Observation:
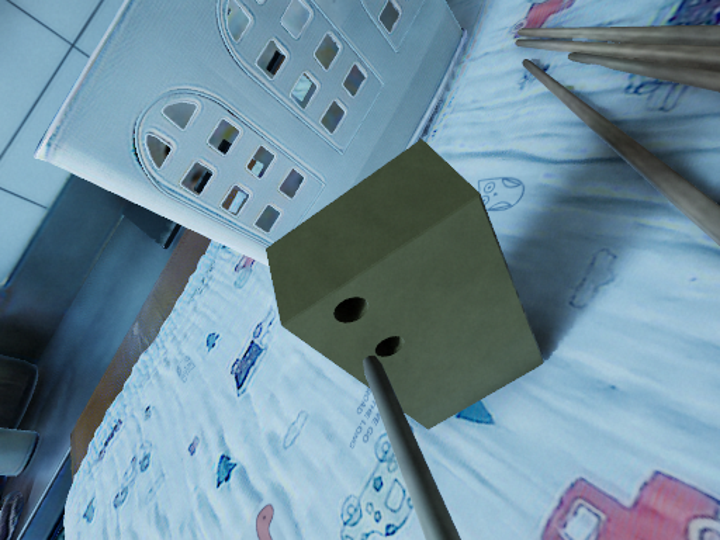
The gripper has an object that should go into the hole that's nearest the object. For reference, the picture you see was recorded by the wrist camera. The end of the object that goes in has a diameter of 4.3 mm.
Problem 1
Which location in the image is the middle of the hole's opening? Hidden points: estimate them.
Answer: (351, 310)
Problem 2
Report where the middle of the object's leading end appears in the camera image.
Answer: (369, 359)
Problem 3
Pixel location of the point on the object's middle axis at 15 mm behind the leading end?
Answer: (401, 436)
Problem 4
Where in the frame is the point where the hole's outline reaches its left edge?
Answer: (334, 317)
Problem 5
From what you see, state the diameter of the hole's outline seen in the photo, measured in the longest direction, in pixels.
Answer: 36
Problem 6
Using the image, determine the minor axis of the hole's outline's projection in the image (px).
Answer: 24
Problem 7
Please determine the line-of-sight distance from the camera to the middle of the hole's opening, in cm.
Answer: 8.0 cm
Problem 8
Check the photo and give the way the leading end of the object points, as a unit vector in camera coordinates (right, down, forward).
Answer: [-0.32, -0.68, 0.66]
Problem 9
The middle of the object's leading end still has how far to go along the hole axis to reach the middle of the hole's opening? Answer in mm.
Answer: 12.2 mm
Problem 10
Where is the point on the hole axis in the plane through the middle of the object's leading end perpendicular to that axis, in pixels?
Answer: (369, 356)
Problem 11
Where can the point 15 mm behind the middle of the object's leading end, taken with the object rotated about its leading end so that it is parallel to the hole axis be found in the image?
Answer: (399, 434)
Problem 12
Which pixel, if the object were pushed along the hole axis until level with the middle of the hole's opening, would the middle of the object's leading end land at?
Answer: (351, 313)
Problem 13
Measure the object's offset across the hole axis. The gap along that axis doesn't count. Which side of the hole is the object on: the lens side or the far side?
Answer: the far side
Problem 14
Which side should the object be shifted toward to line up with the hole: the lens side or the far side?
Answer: the lens side
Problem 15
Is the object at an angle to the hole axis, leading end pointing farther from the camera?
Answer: No
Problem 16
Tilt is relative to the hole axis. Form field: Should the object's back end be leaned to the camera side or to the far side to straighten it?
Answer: The back end should be leaned 4° to the camera side.
